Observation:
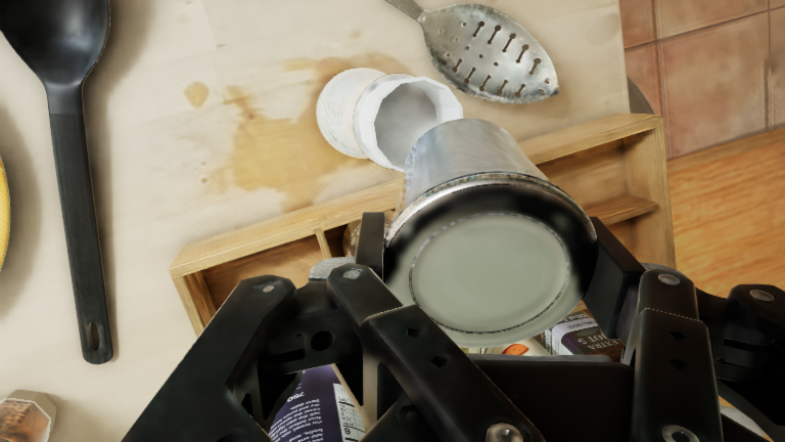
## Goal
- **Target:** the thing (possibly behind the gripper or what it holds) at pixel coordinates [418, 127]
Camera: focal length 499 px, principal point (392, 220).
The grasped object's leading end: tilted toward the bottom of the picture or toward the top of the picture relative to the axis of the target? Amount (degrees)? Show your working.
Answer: Leading end at (463, 174)
50 mm back along its center line: (482, 253)
If it were straight, that would be at (520, 200)
The difference has a component of 63.7 px toward the bottom of the picture
At about 3.27 px/mm, that's 63.7 / 3.27 = 19.5 mm
Its back end leans asin(19.5 / 50) = 23° that way, so its leading end points toward the top of the picture
Final answer: Up, 23 deg
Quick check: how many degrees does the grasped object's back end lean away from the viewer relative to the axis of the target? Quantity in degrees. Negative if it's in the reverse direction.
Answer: -4
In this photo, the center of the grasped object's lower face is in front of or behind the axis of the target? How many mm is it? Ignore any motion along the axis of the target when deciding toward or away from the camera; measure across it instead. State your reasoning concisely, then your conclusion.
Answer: Leading end at (463, 174), target at (418, 127)
Gap along the axis ≈ 24.2 mm
Pushed straight on, it lands at (444, 166)
Its miss has a component of 37.0 px away from the viewer
Scale that way ≈ 2.2 px/mm
Offset = 37.0 / 2.2 = 16.8 mm
Final answer: Behind, 16.8 mm
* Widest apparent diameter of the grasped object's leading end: 122 px
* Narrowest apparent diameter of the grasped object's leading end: 104 px
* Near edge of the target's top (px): (373, 110)
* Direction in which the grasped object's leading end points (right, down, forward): [0.00, -0.57, 0.82]
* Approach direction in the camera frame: [-0.21, -0.24, 0.95]
